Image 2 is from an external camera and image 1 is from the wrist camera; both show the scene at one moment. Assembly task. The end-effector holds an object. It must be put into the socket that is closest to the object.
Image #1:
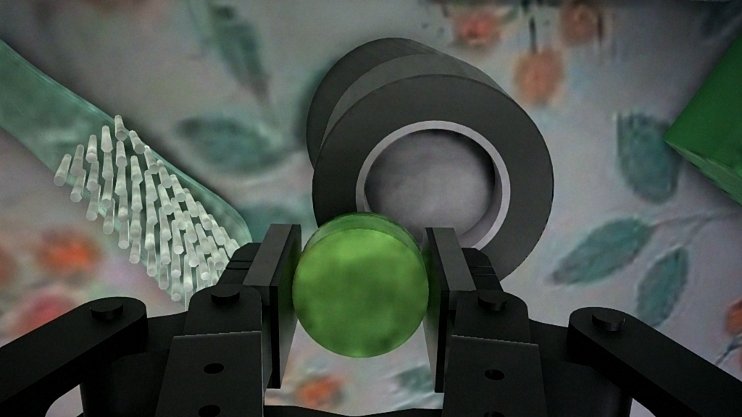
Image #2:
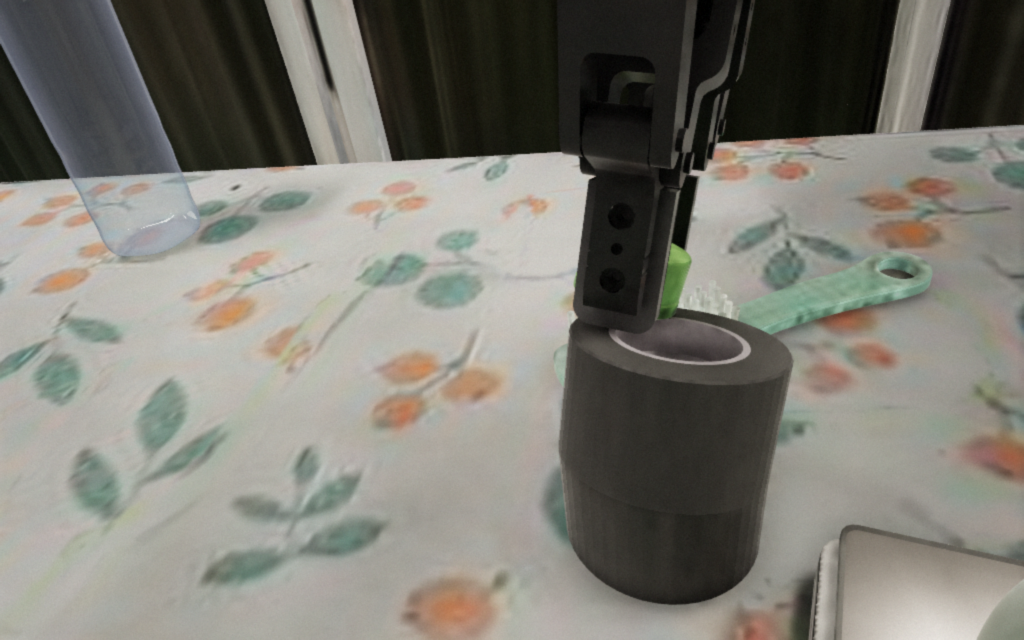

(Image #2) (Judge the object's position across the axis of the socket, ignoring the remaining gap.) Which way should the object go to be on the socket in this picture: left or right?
right
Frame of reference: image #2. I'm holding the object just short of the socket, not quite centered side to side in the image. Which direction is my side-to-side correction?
Rightward.
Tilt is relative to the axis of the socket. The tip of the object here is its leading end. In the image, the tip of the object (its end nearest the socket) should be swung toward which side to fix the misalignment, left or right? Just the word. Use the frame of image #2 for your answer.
right
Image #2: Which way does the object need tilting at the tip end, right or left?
Right
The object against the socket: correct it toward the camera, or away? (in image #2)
toward the camera
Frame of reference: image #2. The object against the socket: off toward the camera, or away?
away
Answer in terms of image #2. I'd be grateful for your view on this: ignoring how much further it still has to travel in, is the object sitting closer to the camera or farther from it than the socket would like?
farther
